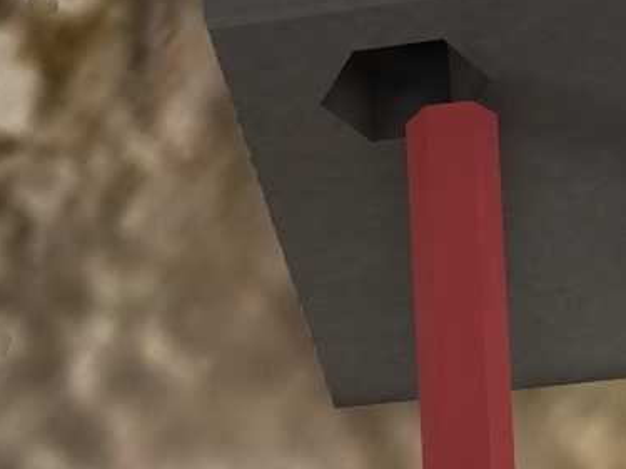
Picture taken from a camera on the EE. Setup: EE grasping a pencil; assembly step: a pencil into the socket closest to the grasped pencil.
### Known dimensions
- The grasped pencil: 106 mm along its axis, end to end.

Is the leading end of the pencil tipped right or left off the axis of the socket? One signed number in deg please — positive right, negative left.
1
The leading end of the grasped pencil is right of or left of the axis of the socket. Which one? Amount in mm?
3 mm right
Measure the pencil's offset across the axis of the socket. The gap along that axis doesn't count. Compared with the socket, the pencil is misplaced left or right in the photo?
Right
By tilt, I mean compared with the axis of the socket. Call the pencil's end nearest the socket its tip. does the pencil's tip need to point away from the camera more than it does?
yes
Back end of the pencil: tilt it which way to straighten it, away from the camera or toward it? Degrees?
Toward the camera, 10°
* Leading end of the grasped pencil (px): [451, 118]
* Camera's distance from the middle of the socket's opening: 12.3 cm
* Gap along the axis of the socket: 2 mm
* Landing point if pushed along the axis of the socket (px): [449, 89]
